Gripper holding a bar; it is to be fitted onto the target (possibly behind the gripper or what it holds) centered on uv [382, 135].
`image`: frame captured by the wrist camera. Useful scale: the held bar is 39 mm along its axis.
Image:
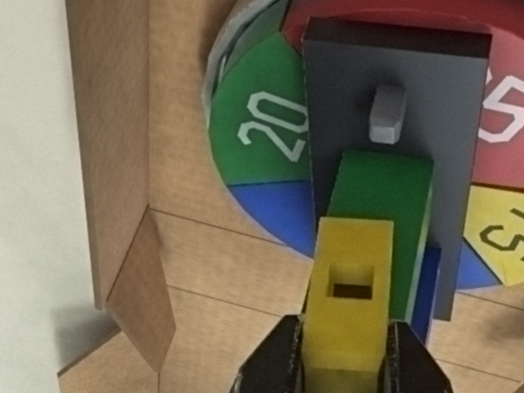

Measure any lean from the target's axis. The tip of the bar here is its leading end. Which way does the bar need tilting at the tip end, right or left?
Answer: Right

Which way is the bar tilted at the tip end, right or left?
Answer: Left

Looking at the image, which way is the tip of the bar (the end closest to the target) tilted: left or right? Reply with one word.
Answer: left

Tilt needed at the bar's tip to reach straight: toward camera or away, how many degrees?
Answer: Toward, 15°

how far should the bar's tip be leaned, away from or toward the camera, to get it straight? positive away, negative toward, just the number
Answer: -15°

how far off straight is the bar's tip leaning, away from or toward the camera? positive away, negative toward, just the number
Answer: +15°
